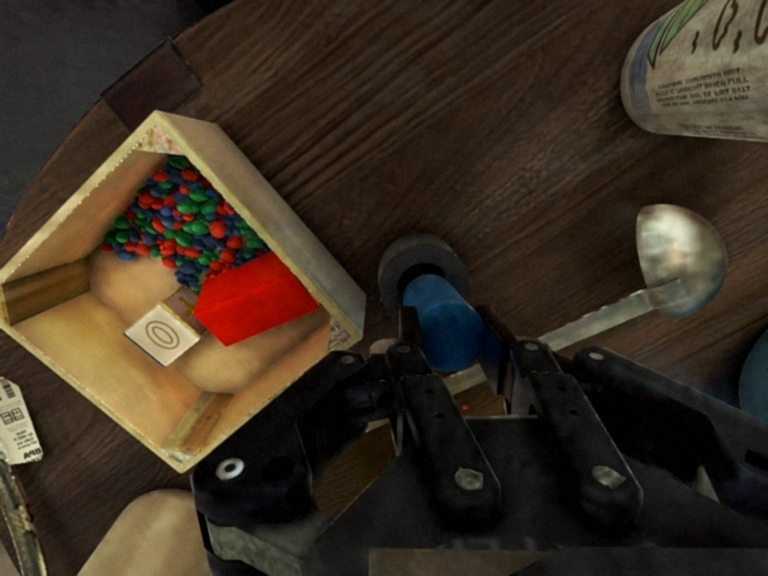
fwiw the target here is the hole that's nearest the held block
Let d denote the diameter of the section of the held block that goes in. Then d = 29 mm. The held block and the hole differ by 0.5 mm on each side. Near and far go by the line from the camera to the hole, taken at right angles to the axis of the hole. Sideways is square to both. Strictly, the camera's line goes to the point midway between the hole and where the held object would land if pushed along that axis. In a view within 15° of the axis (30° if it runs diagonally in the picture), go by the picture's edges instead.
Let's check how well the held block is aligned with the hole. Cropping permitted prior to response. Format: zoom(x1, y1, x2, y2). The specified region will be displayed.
zoom(360, 250, 510, 400)
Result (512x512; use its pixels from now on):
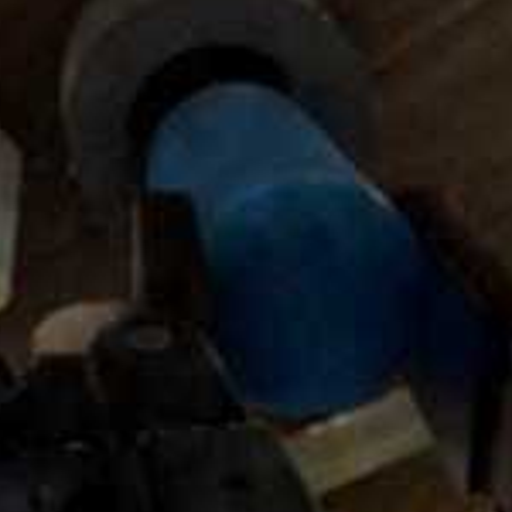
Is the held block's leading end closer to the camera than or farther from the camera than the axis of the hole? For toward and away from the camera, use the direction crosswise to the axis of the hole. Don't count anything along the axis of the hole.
Farther
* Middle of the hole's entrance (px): (218, 133)
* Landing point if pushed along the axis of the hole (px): (233, 166)
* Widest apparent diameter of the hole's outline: 186 px
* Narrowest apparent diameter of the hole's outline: 174 px
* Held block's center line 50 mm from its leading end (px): (292, 272)
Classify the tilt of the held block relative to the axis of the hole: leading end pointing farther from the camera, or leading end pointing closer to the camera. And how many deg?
Farther, 5°
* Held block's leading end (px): (234, 169)
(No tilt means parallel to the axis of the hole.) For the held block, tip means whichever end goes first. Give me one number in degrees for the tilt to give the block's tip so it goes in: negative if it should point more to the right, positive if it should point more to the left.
-3°
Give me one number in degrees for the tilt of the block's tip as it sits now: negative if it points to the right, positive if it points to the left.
+3°
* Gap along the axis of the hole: 1.6 mm
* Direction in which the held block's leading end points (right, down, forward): [-0.03, -0.23, 0.97]
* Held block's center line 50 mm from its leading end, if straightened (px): (284, 307)
